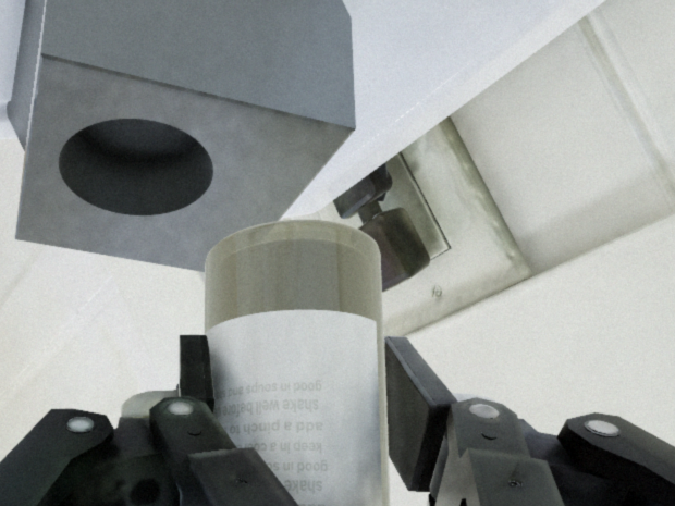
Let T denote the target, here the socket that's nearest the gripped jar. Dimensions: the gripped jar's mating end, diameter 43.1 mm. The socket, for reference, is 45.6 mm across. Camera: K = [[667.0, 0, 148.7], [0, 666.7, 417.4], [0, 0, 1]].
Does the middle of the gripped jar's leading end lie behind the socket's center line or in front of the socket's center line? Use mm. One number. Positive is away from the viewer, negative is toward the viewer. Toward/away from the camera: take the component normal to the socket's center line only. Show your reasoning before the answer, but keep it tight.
Leading end at [290, 254], socket at [135, 172]
Gap along the axis ≈ 35.9 mm
Pushed straight in, it lands at [288, 134]
Its miss has a component of 37.2 px toward the viewer
Scale that way ≈ 2.3 px/mm
Offset = 37.2 / 2.3 = 16.2 mm
=> -16.2
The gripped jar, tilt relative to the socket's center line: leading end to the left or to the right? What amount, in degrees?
Left, 1 degree
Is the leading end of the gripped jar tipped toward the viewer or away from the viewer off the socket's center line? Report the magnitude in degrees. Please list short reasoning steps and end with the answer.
If it were straight, the gripped jar would be seen about 61° from end-on
It's seen about 67° from end-on
Its tail end leans 67 - 61 = 6° away from the viewer, so its leading end points toward the viewer
=> Toward, 6 degrees
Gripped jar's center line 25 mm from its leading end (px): [291, 350]
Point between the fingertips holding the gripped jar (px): [285, 368]
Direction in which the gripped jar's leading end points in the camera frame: [0.02, -0.98, 0.17]
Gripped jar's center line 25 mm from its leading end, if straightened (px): [291, 346]
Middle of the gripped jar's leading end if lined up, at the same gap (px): [129, 282]
